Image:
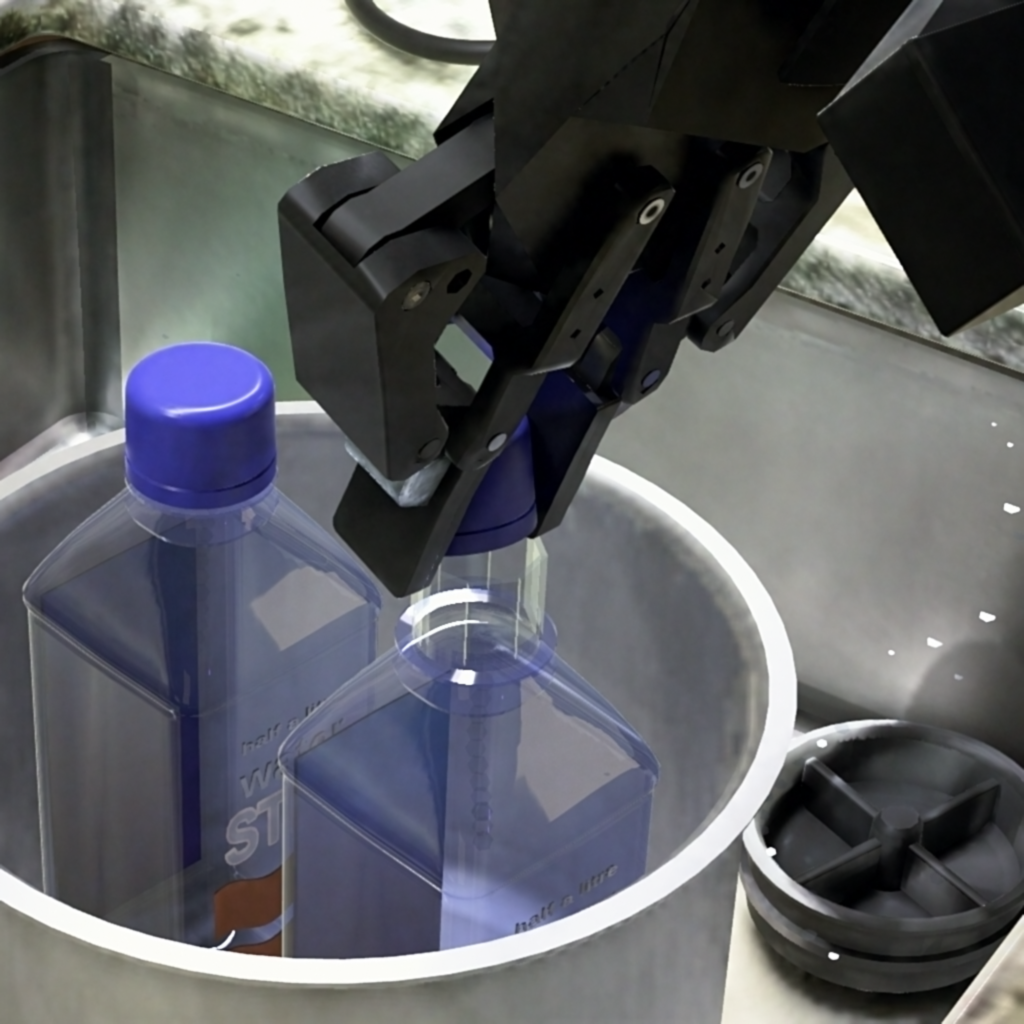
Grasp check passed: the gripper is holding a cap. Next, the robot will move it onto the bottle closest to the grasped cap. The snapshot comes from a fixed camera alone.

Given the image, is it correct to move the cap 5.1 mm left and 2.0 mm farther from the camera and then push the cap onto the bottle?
Not yet. That move goes the wrong way. Tilt the cap's top 6° right and 14° closer to the camera, pivoting on its bottom. Move the cap 5.1 mm right and 2.0 mm farther from the camera. Then guide it straight on.
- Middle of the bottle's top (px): x=480, y=546
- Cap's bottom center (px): x=454, y=525
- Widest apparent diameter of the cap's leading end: 165 px
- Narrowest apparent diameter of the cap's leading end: 60 px
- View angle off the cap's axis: 69°
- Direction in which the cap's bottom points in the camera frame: [0.05, 0.93, 0.36]
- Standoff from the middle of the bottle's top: 6.2 mm
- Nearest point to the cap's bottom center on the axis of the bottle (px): x=481, y=520
